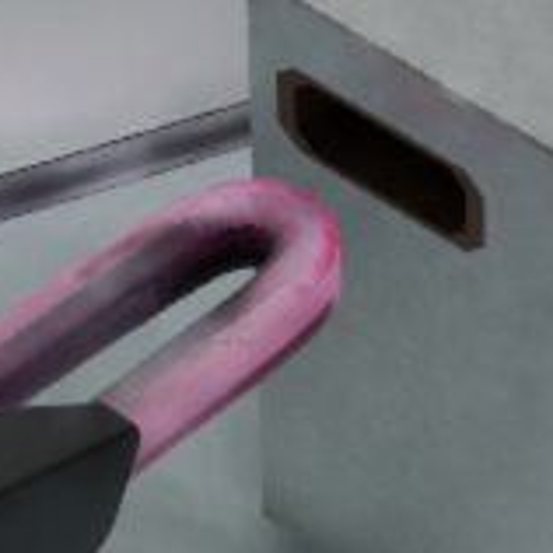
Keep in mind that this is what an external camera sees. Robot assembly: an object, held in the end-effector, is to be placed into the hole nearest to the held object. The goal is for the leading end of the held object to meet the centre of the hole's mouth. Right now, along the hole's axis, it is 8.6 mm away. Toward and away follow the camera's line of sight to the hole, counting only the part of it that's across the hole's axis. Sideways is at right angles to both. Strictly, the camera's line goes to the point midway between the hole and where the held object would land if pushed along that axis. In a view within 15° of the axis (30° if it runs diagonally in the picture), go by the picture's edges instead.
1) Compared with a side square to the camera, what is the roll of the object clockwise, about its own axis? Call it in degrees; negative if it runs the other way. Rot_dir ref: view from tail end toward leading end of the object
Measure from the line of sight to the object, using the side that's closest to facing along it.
-35.8

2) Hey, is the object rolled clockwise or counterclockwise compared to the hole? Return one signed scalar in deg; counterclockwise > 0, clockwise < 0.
5.4

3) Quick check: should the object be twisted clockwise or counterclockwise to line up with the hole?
clockwise

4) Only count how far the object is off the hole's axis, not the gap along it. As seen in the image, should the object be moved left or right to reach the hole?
Right

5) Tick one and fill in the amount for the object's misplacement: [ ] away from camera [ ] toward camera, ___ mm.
Toward camera, 1.4 mm

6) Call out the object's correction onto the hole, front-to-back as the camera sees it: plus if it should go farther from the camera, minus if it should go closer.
+1.4 mm

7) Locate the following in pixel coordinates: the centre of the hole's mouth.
(380,160)

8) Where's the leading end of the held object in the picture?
(313,215)

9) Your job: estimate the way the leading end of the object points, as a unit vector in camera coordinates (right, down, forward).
[0.68, -0.52, 0.52]

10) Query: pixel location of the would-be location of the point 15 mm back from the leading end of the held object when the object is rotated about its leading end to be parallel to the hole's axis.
(195,333)

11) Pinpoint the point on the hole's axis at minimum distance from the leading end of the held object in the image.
(314,227)

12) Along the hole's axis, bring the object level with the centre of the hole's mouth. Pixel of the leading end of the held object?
(380,148)
